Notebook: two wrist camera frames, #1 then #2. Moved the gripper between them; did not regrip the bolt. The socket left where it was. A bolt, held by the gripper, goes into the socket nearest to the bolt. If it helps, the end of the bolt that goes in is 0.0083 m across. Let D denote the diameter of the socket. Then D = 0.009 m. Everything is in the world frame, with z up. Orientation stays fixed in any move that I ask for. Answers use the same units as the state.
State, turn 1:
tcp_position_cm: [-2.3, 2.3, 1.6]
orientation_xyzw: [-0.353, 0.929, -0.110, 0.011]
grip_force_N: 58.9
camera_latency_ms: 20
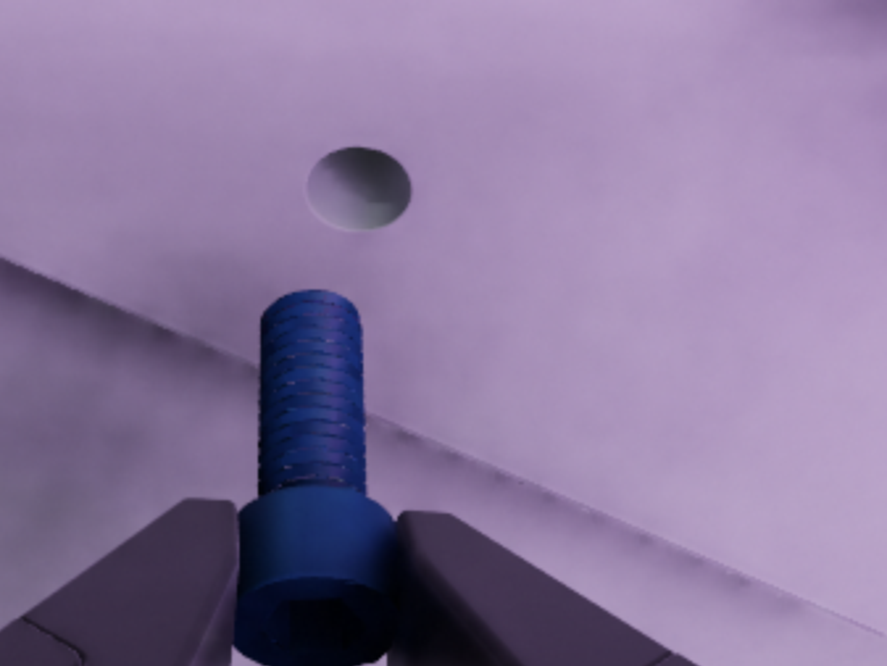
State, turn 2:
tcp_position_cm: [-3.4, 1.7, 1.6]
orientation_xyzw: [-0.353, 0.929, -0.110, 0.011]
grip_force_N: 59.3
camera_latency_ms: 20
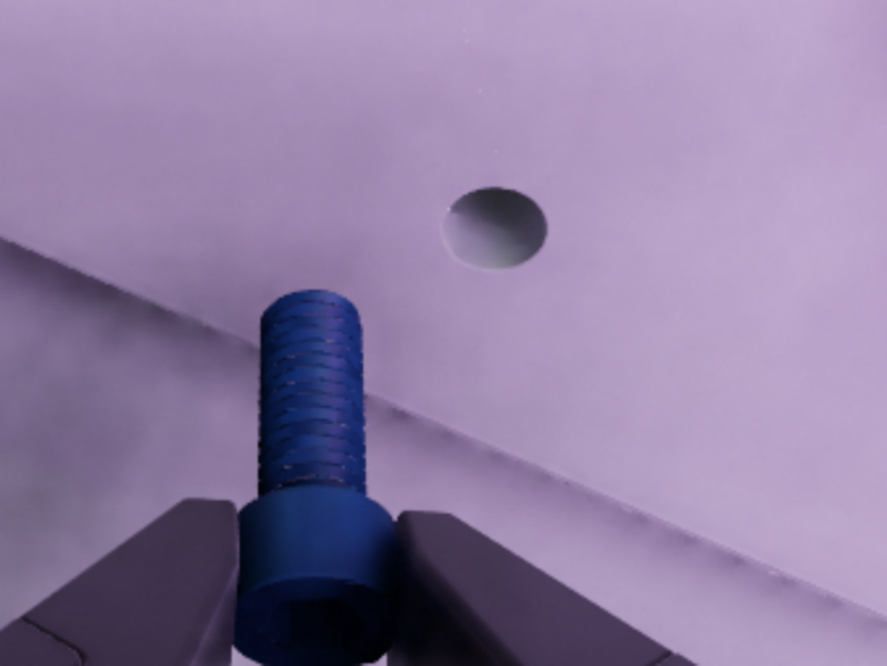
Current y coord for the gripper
1.7 cm
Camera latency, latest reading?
20 ms
